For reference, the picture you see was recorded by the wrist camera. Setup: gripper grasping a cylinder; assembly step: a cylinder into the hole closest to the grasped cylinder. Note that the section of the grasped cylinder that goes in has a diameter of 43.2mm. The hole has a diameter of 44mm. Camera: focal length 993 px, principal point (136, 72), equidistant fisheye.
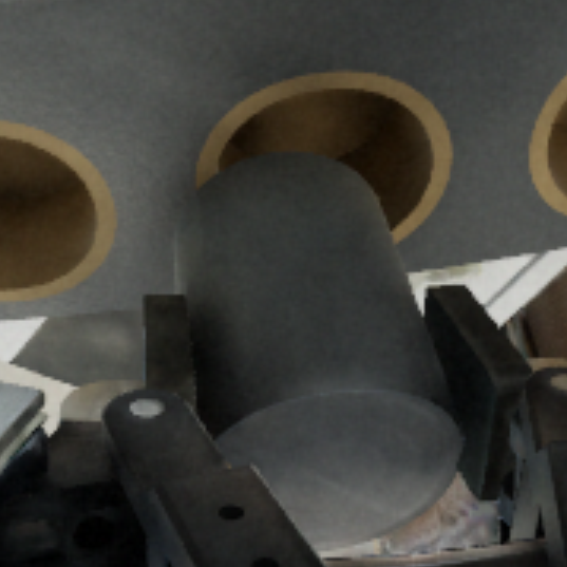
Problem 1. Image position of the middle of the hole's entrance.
(325, 178)

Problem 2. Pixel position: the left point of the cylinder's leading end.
(175, 257)

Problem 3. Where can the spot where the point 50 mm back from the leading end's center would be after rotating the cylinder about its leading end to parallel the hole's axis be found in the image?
(306, 444)

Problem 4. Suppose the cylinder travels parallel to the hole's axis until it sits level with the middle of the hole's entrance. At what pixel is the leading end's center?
(276, 221)

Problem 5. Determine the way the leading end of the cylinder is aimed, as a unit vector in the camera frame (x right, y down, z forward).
[-0.01, -0.48, 0.88]

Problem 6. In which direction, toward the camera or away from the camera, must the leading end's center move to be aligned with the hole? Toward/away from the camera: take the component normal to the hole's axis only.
Toward

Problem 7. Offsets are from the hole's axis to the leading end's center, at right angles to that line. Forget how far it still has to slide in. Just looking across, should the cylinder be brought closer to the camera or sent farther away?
closer

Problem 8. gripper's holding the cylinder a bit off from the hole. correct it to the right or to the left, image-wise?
to the right

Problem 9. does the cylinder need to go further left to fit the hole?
no

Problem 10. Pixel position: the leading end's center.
(279, 237)

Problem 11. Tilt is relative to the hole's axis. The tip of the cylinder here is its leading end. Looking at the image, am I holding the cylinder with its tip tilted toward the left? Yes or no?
Yes

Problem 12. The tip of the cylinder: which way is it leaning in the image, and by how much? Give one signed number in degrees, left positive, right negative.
2.7°

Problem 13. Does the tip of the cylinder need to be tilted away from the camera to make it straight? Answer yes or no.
no

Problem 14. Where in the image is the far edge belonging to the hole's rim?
(336, 254)

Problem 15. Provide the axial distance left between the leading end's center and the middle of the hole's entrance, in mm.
4.6 mm

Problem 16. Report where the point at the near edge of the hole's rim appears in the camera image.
(311, 89)

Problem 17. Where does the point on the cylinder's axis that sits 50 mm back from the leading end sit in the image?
(317, 424)
